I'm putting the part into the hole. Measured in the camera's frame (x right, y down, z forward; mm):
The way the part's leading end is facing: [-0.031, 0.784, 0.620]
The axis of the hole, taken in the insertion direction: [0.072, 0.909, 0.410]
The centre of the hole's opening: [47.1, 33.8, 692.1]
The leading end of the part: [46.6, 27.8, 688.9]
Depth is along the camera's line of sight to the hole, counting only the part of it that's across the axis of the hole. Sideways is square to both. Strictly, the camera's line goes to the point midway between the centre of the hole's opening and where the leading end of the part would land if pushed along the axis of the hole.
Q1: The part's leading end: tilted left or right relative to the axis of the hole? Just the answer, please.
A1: Left

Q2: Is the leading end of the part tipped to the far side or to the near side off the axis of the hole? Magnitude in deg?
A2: Far side, 14 degrees

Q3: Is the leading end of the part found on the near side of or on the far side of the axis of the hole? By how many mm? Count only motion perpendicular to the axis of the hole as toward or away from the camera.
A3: Near side, 0.5 mm
